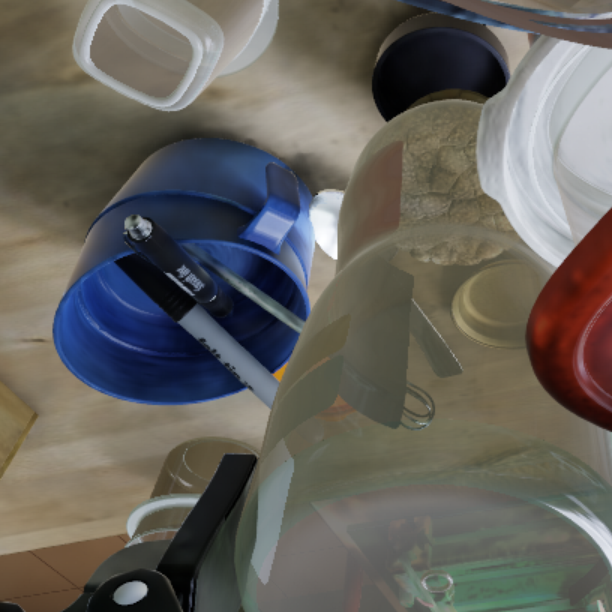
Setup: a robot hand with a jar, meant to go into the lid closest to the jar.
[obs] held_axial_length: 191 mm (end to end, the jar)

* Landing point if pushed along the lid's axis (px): [456, 124]
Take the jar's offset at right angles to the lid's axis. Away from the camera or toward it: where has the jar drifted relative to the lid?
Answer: Away from it
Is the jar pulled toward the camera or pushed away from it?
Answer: pushed
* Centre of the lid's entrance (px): [441, 90]
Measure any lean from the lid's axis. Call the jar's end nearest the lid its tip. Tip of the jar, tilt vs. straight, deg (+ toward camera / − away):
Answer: -9°
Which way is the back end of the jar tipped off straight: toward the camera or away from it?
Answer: The back end is tipped toward the camera.
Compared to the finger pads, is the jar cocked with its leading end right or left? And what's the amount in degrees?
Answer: Right, 1°
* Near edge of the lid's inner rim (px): [444, 31]
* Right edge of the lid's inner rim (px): [507, 93]
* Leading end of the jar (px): [455, 146]
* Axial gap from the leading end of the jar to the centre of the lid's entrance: 18 mm
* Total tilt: 9°
